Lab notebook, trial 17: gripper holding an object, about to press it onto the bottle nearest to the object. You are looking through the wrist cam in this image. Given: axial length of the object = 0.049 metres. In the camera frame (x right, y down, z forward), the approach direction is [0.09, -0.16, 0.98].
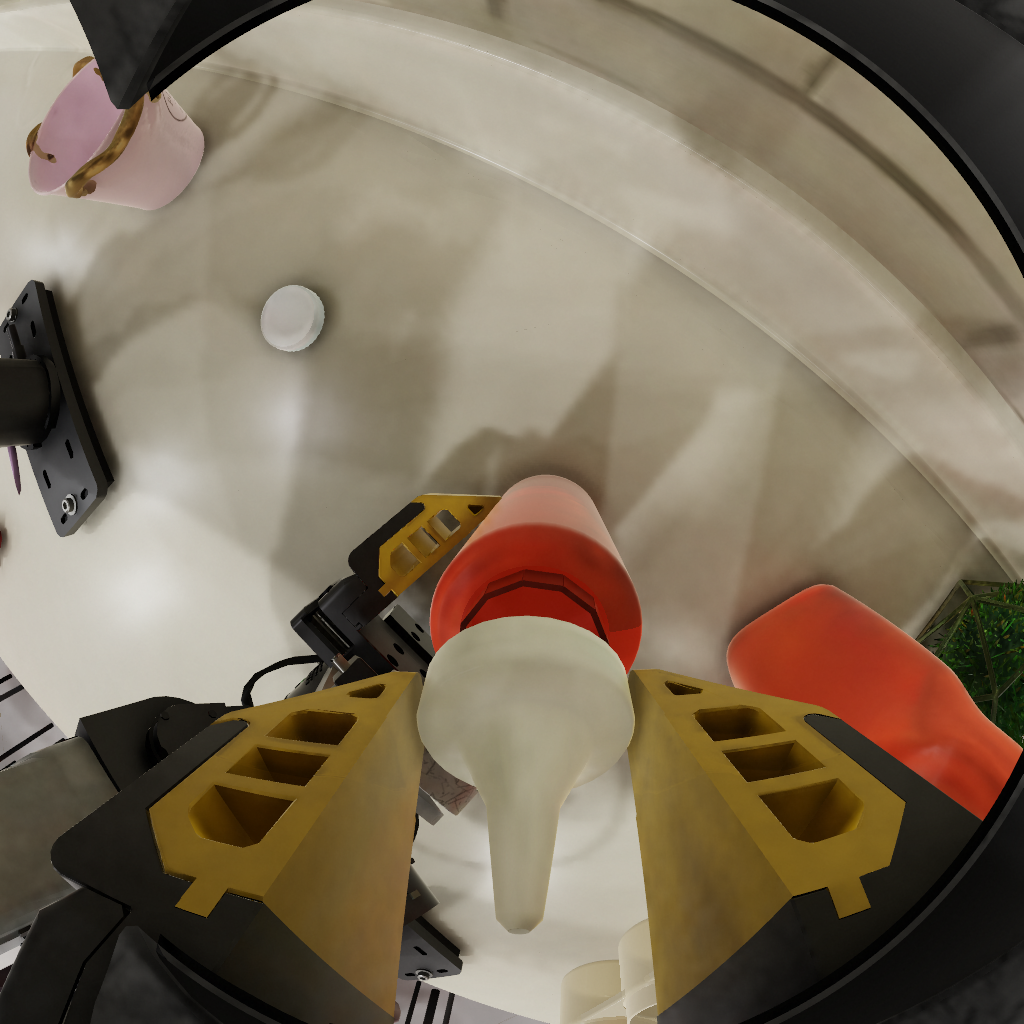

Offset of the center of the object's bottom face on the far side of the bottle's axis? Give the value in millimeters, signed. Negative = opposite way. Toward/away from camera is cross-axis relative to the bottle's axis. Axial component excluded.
1.9
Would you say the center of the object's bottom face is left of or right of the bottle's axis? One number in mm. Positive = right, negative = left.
0.0
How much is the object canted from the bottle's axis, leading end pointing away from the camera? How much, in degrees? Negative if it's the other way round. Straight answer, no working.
-15
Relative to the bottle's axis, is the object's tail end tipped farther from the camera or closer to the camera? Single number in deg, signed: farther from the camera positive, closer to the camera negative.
15
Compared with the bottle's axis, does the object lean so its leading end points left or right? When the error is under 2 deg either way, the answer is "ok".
Left
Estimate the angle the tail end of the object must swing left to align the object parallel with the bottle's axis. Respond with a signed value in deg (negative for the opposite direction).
4
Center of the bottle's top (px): x=532, y=652
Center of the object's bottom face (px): x=526, y=692
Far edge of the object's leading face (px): x=516, y=753
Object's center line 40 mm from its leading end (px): x=520, y=874
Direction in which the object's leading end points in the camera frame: [0.04, -0.42, 0.91]
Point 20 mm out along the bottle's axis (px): x=526, y=695
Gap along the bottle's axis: 15.1 mm
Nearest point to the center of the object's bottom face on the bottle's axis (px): x=527, y=683
